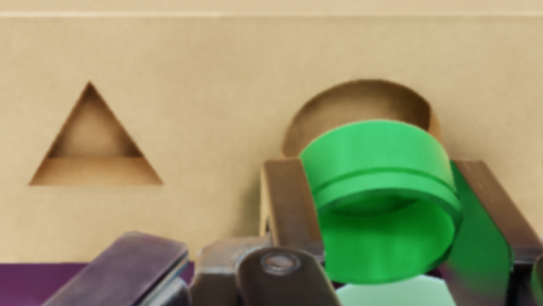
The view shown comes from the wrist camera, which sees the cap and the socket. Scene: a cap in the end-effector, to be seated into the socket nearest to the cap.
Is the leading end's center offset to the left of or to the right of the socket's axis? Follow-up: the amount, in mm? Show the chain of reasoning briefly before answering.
Leading end at (367, 167), socket at (361, 150)
Gap along the axis ≈ 5.9 mm
Pushed straight in, it lands at (362, 150)
Its miss has a component of 1.0 px to the right
Scale that way ≈ 5.29 px/mm
Offset = 1.0 / 5.29 = 0.2 mm
Final answer: right, 0.2 mm

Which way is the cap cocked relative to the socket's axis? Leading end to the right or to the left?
right

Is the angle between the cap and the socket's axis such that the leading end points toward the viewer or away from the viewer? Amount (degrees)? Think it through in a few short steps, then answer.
If it were straight, the cap would be seen about 35° from end-on
It's seen about 51° from end-on
Its tail end leans 51 - 35 = 16° away from the viewer, so its leading end points toward the viewer
Final answer: toward, 16 degrees

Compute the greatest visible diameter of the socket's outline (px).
163 px

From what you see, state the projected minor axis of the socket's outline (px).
133 px

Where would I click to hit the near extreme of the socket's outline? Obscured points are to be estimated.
(340, 83)

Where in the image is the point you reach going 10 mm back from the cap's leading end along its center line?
(374, 210)

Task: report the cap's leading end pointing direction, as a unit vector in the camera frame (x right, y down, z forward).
[-0.01, -0.77, 0.64]
